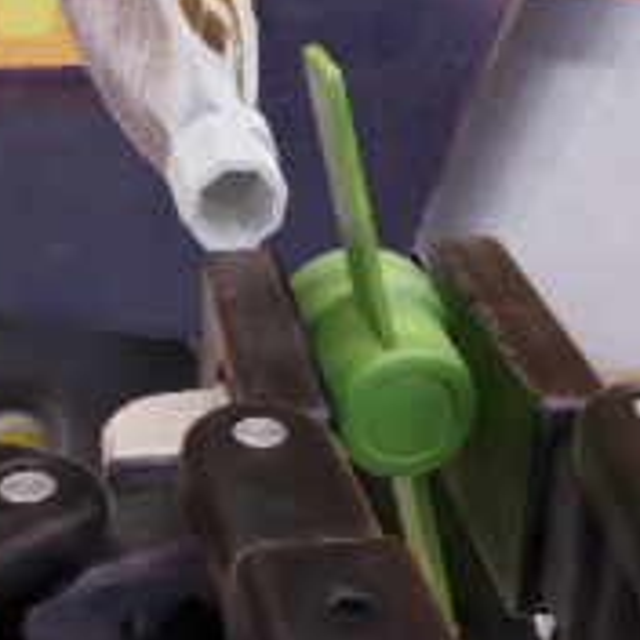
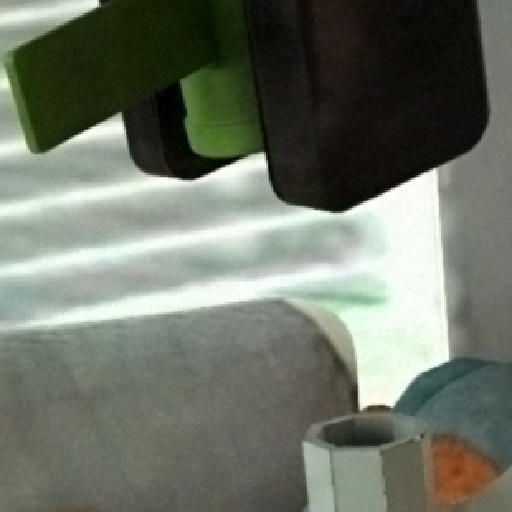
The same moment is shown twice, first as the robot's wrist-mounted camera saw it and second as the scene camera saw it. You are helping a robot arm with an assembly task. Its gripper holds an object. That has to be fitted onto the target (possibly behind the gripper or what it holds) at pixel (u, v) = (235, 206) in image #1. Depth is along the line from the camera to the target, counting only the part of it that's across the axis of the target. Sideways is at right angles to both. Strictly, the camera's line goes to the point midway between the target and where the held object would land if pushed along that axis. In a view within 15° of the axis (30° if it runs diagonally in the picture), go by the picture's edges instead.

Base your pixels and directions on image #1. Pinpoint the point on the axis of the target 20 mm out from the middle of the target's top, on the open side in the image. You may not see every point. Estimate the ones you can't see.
[272, 296]
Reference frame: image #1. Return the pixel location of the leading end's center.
[349, 330]
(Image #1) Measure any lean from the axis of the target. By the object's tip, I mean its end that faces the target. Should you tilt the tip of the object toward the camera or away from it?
toward
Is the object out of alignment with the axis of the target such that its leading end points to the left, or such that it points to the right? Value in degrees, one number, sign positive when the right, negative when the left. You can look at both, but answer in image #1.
-4
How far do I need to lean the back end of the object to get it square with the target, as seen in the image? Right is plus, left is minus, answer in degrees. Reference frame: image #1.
-4°
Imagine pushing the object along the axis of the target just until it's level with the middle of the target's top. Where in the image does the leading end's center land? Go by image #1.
[281, 184]
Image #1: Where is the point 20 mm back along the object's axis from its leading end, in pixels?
[410, 418]
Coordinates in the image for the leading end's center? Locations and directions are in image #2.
[283, 126]
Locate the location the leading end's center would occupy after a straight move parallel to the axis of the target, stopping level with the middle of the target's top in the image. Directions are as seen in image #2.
[311, 427]
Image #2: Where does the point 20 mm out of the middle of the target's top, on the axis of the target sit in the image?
[349, 239]
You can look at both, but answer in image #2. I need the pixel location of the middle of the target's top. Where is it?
[365, 431]
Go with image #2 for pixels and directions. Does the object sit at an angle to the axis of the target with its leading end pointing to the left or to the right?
Right
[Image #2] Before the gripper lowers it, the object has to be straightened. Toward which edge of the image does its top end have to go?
Right
